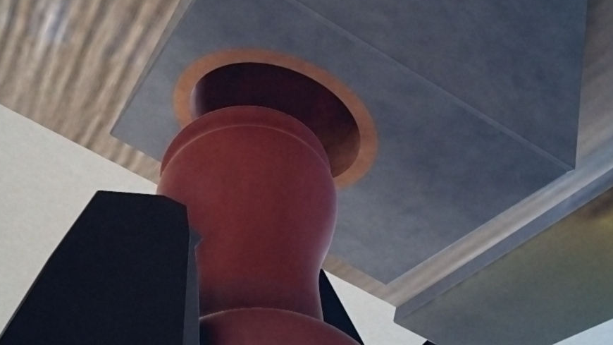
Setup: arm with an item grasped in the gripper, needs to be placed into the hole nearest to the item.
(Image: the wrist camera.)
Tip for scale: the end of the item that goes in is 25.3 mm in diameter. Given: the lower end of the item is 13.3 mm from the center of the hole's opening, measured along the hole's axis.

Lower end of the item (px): (245, 176)
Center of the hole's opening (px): (273, 127)
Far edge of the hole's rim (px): (254, 175)
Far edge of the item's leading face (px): (228, 242)
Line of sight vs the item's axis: 34°
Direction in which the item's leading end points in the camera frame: [-0.04, -0.52, 0.85]
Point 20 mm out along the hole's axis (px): (235, 228)
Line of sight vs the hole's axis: 51°
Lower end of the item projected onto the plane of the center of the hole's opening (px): (270, 111)
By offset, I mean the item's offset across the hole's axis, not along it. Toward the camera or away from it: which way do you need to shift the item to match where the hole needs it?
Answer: Away
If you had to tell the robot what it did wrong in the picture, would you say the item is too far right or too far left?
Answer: I'd say it's too far left.
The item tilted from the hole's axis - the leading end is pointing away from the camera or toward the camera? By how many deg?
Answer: Away, 23°
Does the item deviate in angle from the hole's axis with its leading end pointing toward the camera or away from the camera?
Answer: Away
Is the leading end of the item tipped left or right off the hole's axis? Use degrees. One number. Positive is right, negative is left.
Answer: -13
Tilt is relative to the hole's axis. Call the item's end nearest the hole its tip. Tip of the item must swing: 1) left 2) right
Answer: 2
